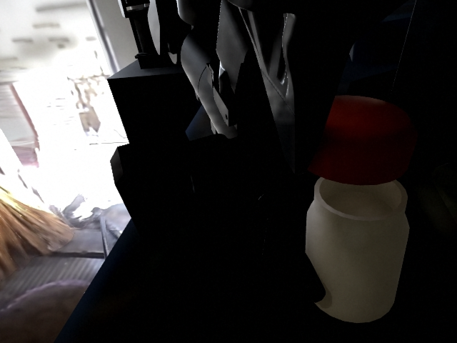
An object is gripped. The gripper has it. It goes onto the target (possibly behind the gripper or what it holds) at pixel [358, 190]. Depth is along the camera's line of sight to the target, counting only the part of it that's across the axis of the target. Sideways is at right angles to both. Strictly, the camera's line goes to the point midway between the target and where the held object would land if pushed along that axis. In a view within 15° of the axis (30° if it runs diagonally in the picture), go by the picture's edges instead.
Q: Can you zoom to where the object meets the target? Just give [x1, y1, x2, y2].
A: [237, 50, 457, 270]
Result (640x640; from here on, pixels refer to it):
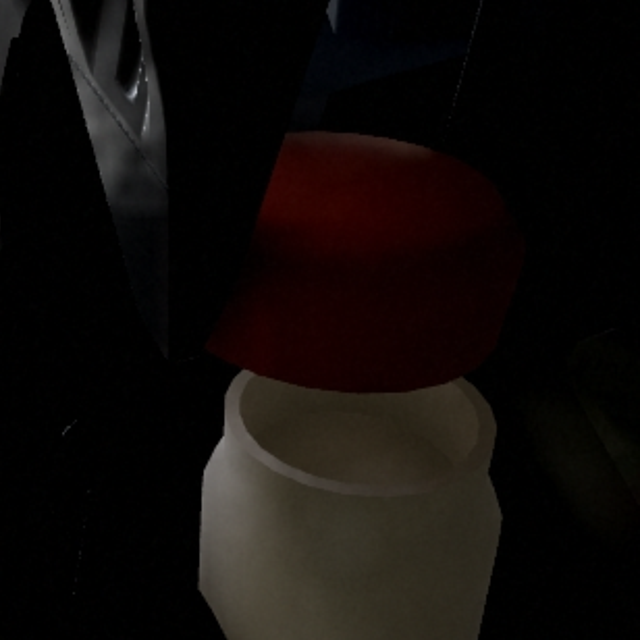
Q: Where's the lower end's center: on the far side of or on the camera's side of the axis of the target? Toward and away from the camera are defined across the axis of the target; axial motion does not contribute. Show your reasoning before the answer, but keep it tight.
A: Lower end at [321, 300], target at [354, 409]
Gap along the axis ≈ 13.8 mm
Pushed straight on, it lands at [314, 383]
Its miss has a component of 21.9 px away from the camera
Scale that way ≈ 4.29 px/mm
Offset = 21.9 / 4.29 = 5.1 mm
=> far side
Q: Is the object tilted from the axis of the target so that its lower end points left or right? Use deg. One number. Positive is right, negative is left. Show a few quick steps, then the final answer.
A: Lower end at [321, 300]
10 mm back along its center line: [336, 232]
If it were straight, that would be at [327, 232]
The difference has a component of 8.3 px right
At about 8.41 px/mm, that's 8.3 / 8.41 = 1.0 mm
Its top leans asin(1.0 / 10) = 6° that way, so its lower end points left
=> -6
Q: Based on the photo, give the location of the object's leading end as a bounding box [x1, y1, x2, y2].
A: [161, 229, 497, 393]
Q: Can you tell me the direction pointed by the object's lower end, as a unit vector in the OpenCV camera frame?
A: [0.03, 0.83, 0.56]
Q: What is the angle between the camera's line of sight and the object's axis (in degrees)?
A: 61
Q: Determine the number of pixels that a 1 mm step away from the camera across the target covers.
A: 4.5
